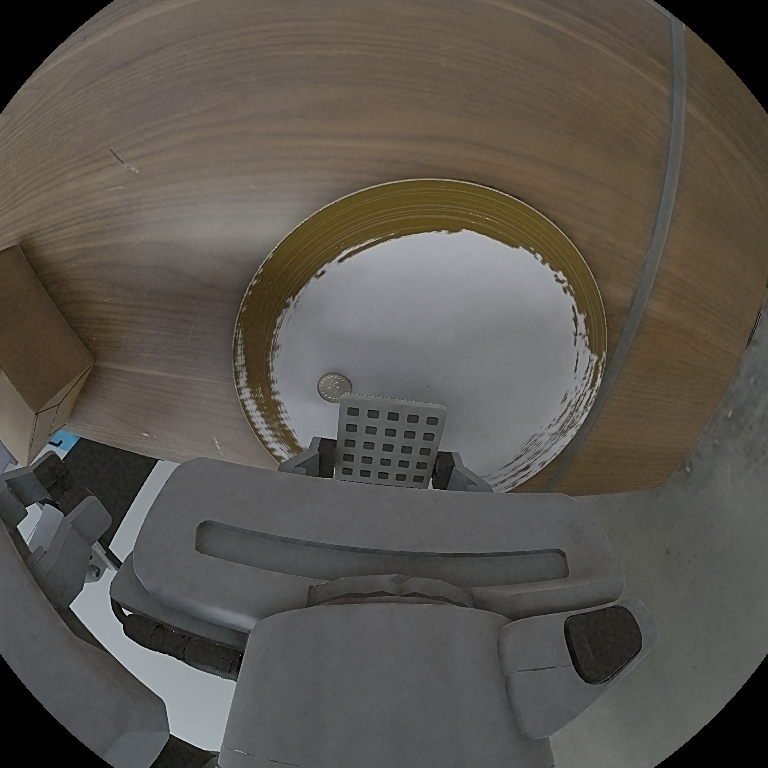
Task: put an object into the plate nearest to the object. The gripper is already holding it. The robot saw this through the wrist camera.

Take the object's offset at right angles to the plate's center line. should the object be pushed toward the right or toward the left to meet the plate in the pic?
toward the right

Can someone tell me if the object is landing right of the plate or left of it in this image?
It's landing left of it.

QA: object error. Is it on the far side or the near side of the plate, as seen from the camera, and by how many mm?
Far side, 19 mm

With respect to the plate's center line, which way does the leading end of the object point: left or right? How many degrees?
1 degree left

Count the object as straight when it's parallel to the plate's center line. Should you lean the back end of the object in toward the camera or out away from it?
away

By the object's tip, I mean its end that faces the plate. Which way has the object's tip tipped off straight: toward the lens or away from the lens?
Away from the lens, by 10°.
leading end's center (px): (384, 457)
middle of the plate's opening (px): (430, 396)
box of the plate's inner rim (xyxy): [237, 183, 603, 512]
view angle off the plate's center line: 35 degrees
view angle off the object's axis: 35 degrees
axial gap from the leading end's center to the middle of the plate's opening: 32 mm
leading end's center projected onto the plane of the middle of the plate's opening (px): (384, 423)
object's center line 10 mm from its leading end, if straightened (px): (384, 469)
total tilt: 10 degrees
